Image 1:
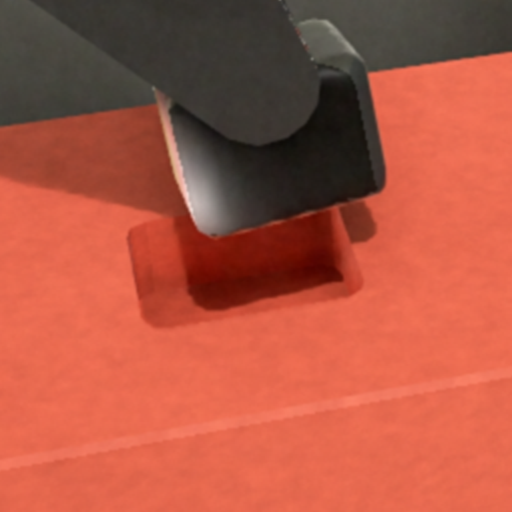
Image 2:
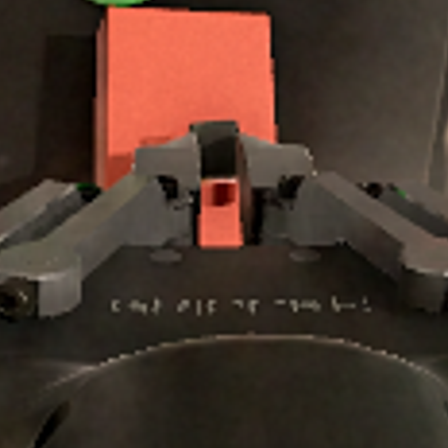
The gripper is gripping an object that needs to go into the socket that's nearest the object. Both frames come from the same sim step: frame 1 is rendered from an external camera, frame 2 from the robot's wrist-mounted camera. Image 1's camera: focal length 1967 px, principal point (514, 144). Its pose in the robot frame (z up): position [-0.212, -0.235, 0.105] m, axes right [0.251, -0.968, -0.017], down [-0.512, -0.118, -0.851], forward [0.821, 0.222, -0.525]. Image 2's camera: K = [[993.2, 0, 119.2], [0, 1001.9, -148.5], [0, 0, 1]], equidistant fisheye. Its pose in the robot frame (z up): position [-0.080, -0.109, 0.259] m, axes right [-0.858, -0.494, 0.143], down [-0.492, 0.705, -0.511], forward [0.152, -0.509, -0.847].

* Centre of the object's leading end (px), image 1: (284, 195)
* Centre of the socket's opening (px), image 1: (243, 258)
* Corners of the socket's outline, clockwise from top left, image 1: (124, 224), (332, 191), (368, 293), (144, 332)
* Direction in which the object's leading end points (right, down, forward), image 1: [0.16, 0.92, 0.37]
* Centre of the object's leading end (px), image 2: (213, 155)
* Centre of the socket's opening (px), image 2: (206, 174)
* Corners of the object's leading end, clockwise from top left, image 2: (187, 129), (235, 126), (240, 182), (191, 185)
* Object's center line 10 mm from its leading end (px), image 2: (215, 149)
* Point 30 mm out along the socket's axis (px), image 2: (237, 143)
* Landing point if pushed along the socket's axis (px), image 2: (208, 160)
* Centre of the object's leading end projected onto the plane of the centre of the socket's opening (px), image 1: (289, 255)
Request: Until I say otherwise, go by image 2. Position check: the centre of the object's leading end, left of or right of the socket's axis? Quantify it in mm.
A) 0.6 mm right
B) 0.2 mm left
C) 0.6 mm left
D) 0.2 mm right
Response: A
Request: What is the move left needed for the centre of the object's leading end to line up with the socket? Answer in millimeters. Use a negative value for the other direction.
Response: +0.6
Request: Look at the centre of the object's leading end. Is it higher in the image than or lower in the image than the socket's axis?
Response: Higher
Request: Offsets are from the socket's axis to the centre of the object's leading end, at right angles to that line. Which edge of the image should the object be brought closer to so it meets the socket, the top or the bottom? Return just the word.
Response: bottom
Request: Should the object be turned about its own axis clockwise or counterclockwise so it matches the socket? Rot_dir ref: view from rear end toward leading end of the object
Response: Clockwise
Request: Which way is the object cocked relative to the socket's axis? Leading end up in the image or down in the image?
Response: Up
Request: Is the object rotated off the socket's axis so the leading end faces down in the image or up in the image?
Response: Up
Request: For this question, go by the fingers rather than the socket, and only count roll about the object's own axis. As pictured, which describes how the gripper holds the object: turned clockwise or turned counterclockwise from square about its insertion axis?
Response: It's held turned counterclockwise from square.
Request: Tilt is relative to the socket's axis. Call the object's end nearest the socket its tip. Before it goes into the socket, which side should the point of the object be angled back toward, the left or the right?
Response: It should be angled back toward the left.
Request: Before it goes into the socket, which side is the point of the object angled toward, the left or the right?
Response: It's angled toward the right.
